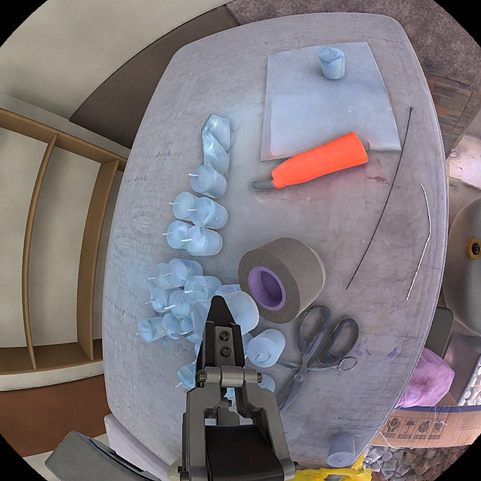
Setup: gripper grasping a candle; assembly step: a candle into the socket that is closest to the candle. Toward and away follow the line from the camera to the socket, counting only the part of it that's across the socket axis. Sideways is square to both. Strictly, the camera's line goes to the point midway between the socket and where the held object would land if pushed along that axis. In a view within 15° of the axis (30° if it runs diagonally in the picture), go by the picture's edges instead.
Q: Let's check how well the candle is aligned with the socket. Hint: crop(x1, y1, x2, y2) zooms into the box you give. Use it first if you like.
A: crop(170, 190, 370, 390)
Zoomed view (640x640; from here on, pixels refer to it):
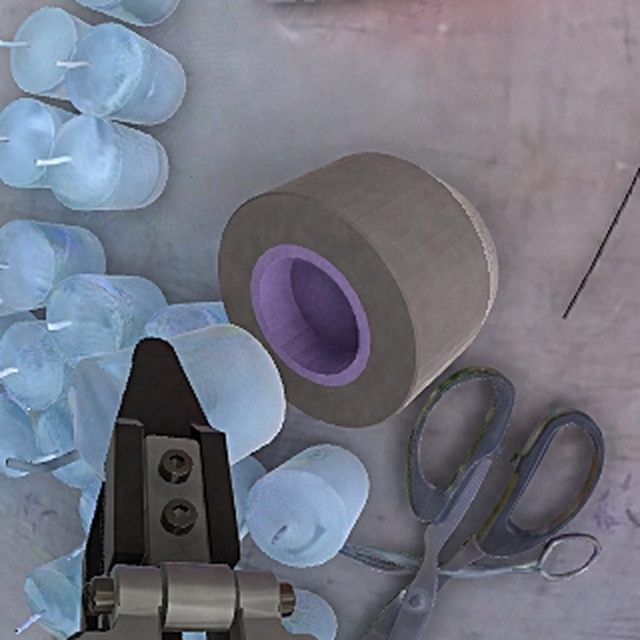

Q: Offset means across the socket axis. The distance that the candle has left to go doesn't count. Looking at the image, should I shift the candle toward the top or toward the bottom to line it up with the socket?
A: Shift it toward the top of the image.

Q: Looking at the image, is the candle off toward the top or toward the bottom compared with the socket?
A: It's off toward the bottom of the image.

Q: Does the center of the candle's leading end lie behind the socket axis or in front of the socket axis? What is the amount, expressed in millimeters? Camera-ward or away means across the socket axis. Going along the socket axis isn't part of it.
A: 6.4 mm behind

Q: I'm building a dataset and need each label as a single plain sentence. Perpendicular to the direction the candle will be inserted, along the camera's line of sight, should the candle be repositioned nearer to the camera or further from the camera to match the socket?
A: It should be repositioned nearer to the camera.

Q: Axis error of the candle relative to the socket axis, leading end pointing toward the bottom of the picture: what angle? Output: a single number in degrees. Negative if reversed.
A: 8

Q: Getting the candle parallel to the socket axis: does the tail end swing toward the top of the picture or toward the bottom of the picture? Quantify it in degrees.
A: 8 degrees down

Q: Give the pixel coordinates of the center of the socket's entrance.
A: (306, 317)

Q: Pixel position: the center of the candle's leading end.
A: (242, 383)

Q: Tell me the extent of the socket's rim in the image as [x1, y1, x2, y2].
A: [259, 257, 359, 375]

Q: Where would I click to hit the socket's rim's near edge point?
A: (343, 291)

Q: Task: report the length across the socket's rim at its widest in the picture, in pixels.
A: 131

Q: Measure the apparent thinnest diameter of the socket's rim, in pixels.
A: 83

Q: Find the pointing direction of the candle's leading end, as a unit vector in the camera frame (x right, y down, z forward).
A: [0.76, -0.13, 0.64]

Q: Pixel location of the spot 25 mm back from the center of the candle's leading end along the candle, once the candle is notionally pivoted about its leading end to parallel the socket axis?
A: (167, 430)

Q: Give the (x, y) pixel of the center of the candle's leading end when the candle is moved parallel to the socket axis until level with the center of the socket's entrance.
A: (305, 341)

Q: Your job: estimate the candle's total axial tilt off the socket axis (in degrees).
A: 9
